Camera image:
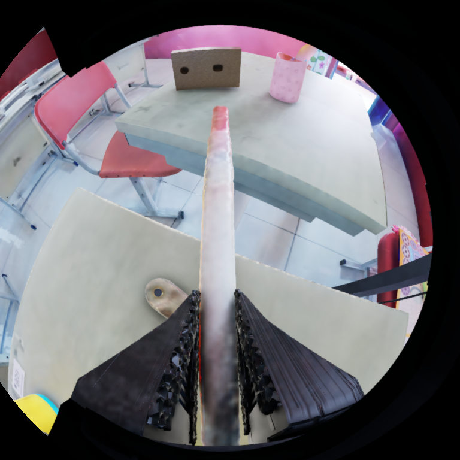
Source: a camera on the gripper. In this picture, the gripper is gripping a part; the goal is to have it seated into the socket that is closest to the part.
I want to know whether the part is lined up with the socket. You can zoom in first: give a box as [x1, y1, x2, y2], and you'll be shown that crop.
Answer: [180, 60, 290, 170]
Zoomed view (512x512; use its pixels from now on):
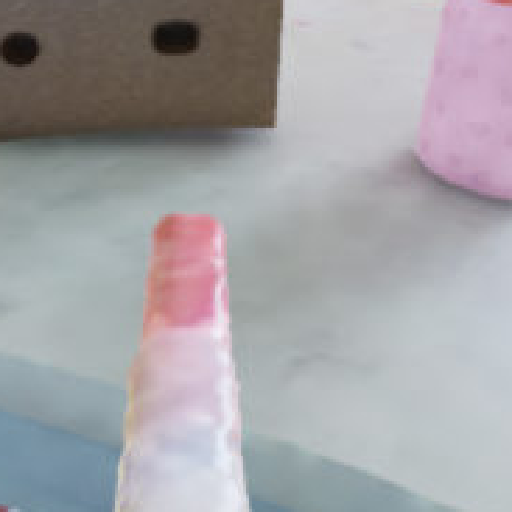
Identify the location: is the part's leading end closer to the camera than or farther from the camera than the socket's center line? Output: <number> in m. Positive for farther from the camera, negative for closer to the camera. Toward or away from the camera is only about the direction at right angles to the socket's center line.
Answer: 0.0001
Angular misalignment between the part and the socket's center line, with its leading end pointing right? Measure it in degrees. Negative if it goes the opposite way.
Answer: 2.5
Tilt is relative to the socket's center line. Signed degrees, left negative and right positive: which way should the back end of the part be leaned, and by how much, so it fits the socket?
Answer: +2.5°
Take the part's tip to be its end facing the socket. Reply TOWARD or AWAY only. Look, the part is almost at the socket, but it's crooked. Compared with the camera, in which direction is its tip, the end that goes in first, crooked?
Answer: AWAY
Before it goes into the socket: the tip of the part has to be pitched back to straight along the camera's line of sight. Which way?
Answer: Toward the lens
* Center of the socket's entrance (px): (175, 37)
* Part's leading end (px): (188, 238)
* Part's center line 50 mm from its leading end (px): (185, 327)
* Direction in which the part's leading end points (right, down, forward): [-0.02, -0.87, 0.50]
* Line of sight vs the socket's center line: 17.8°
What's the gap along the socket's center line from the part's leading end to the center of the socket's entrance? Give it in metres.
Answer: Hard to tell at this size: roughly 0.1720 to 0.2150 m. A closer look would settle it.
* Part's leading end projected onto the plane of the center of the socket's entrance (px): (174, 38)
